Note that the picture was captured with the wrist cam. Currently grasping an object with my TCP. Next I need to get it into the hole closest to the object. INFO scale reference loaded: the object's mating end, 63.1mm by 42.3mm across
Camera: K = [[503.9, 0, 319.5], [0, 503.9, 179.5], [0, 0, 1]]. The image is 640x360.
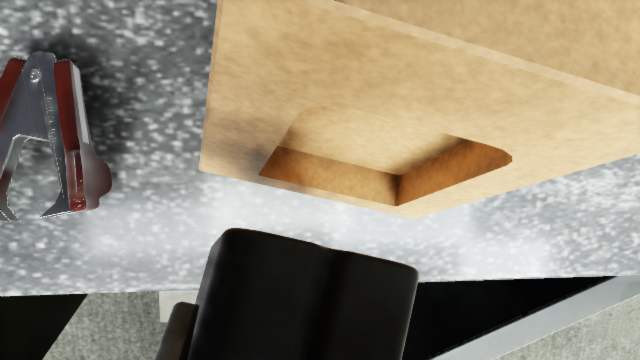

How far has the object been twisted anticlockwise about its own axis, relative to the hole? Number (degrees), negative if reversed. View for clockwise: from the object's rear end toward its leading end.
0
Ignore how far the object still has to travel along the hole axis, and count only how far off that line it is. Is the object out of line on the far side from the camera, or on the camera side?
On the far side from the camera, 11.4 mm.
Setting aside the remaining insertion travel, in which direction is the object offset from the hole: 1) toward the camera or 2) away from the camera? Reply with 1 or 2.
2
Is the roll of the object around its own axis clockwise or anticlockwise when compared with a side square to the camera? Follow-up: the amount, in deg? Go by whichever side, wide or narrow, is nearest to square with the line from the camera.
Clockwise, 12 deg
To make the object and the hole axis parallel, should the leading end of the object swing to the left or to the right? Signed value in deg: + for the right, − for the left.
-1
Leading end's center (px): (300, 252)
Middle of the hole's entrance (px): (365, 167)
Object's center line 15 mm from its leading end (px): (288, 313)
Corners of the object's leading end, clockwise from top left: (228, 221), (433, 268), (342, 270), (212, 242)
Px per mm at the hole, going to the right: 4.2
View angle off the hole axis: 74 deg
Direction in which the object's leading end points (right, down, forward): [0.19, -0.95, 0.23]
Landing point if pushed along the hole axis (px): (315, 171)
